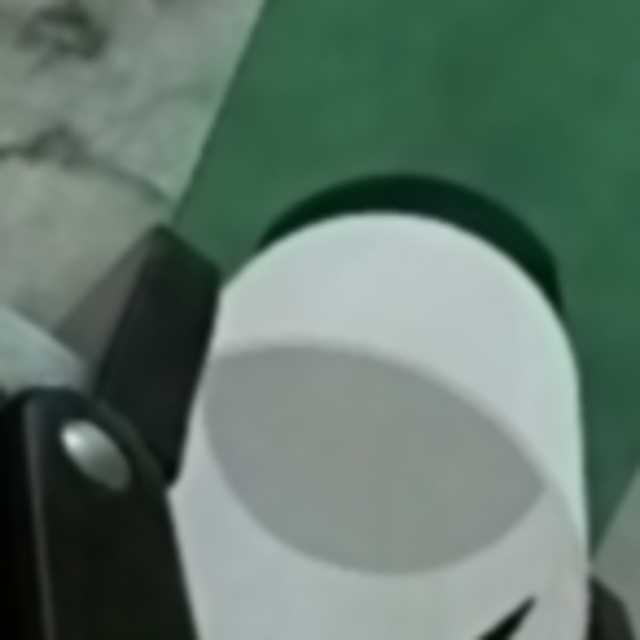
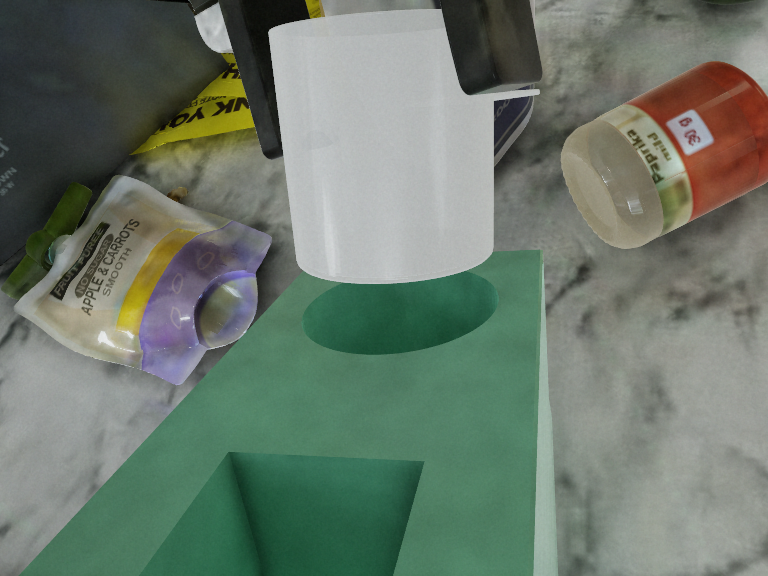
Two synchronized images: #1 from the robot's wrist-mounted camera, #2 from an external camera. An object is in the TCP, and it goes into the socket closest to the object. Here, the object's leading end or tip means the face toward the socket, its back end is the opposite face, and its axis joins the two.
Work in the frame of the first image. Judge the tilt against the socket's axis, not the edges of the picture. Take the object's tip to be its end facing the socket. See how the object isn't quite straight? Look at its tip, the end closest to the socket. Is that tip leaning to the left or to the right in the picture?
Right
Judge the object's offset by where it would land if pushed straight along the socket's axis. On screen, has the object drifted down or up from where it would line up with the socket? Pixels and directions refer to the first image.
Down
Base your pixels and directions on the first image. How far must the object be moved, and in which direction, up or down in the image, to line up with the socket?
1.8 mm up
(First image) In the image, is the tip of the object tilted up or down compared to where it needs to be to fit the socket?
up
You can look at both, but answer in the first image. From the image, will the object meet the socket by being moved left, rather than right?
No
